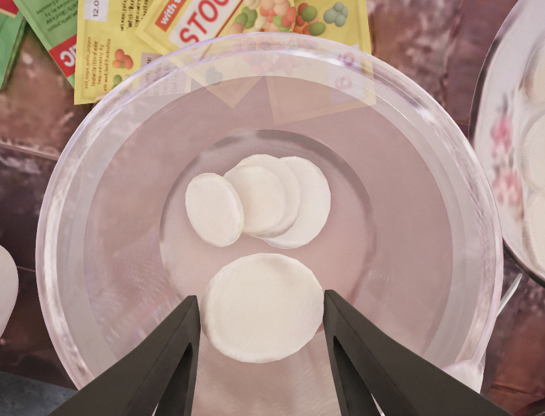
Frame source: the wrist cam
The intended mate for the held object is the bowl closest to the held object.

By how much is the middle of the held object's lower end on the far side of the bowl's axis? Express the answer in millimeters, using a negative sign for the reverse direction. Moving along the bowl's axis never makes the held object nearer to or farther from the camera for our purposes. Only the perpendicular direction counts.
8.1
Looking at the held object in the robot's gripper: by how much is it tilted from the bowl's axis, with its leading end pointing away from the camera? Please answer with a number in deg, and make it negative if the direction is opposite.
5
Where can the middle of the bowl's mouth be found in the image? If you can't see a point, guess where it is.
(263, 278)
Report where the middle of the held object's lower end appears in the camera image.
(261, 305)
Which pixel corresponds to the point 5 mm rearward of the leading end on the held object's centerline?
(261, 310)
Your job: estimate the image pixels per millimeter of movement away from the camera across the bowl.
2.5
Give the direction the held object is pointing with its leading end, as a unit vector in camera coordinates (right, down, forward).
[0.01, -0.04, 1.00]
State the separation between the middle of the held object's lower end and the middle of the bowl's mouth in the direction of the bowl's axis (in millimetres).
6.0
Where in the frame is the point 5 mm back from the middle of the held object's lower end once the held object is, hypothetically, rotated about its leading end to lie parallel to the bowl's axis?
(261, 311)
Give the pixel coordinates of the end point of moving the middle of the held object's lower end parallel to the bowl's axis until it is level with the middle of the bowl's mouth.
(262, 298)
